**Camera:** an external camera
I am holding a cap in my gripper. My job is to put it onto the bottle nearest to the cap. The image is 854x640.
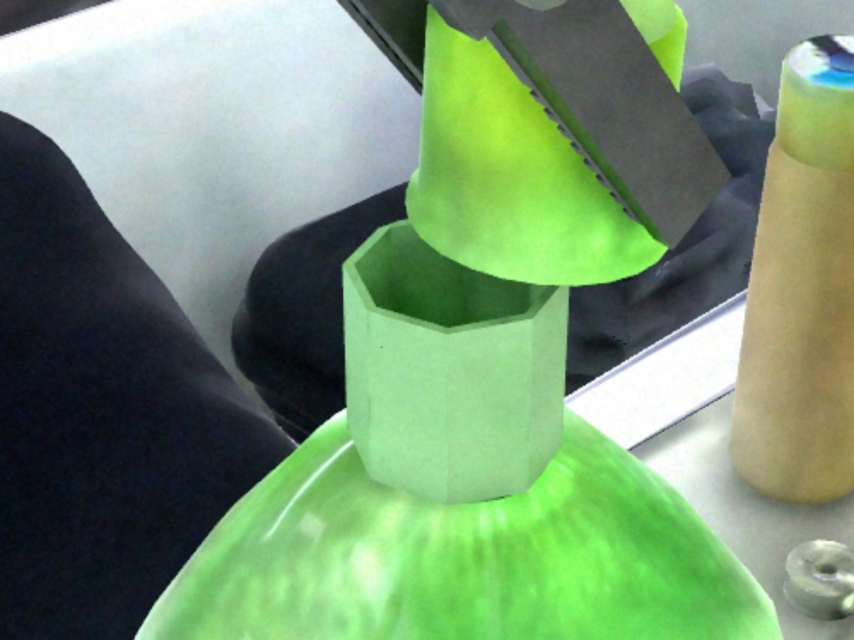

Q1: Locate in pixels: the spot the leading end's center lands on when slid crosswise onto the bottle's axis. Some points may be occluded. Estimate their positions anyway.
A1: x=456, y=240
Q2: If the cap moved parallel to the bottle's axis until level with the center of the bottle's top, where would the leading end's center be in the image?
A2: x=538, y=247
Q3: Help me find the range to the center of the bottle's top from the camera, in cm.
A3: 28.5 cm
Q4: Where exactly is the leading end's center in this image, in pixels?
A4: x=539, y=219
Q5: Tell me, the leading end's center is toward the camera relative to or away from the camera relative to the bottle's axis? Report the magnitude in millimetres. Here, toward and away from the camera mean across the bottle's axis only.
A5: away, 5.7 mm
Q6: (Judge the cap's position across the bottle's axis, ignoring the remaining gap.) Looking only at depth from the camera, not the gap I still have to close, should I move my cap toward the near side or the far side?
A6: Toward the near side.
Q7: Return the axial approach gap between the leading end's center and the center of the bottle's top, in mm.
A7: 4.6 mm
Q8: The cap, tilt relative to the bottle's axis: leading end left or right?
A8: left
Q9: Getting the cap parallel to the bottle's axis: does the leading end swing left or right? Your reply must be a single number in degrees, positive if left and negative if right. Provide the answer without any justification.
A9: -3
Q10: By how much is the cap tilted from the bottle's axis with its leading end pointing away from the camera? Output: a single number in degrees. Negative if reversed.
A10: -3
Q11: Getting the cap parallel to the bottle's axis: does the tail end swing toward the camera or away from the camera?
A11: toward
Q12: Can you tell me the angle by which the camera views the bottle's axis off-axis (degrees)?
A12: 56 degrees
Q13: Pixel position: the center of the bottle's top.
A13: x=456, y=268
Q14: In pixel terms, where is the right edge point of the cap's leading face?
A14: x=675, y=227
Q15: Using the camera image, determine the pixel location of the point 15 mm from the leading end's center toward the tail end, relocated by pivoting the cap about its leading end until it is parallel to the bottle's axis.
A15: x=543, y=124
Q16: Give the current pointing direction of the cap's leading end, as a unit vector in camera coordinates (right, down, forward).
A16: [-0.04, 0.84, 0.54]
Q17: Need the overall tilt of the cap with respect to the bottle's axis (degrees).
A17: 4 degrees
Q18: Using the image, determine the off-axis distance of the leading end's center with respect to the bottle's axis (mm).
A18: 12.6 mm
